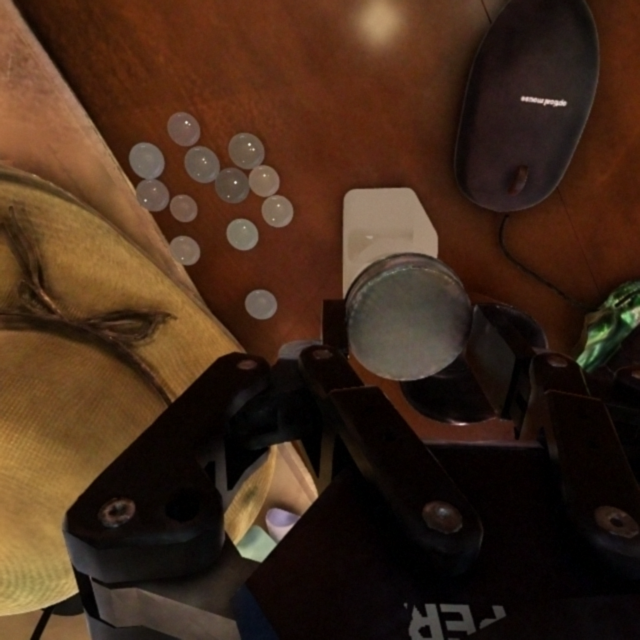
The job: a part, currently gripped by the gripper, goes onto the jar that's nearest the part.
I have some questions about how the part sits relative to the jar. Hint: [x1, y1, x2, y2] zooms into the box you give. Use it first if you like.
[270, 220, 510, 460]
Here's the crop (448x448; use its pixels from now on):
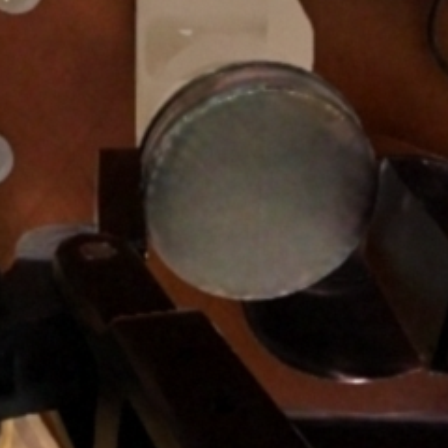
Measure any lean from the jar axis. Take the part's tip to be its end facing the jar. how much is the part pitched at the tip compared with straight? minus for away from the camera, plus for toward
-2°
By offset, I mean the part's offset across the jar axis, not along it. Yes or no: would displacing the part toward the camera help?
No
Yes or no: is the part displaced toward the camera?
Yes
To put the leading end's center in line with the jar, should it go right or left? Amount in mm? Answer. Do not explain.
left, 2.0 mm
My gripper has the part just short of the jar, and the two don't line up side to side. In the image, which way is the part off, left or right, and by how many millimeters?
Right, 2.0 mm
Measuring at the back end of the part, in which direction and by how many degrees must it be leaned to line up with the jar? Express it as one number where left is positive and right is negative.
+4°
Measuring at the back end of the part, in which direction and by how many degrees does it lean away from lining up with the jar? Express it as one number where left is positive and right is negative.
-4°
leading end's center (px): [249, 172]
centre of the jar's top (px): [231, 140]
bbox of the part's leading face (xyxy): [134, 59, 365, 273]
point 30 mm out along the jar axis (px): [246, 207]
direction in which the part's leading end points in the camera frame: [-0.01, -0.43, 0.90]
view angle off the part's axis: 27°
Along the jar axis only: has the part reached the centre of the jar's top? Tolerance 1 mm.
no
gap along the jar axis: 31.7 mm
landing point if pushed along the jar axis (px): [233, 104]
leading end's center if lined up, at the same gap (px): [247, 212]
